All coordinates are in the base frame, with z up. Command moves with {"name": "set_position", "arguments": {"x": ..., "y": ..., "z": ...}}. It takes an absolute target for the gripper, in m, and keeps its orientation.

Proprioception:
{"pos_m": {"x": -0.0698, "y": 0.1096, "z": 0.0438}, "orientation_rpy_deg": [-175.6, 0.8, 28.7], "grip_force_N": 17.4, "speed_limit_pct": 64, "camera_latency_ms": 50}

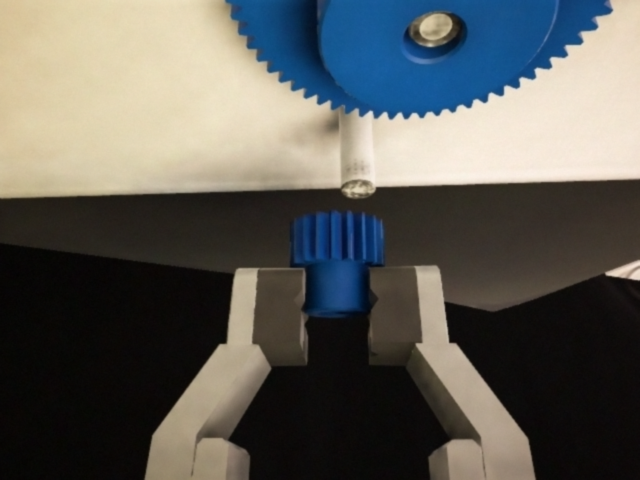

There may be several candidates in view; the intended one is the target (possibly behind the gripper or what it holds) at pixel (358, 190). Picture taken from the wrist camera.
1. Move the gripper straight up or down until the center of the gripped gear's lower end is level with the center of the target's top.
{"name": "set_position", "arguments": {"x": -0.0698, "y": 0.1096, "z": 0.0400}}
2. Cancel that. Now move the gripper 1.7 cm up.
{"name": "set_position", "arguments": {"x": -0.0698, "y": 0.1096, "z": 0.0608}}
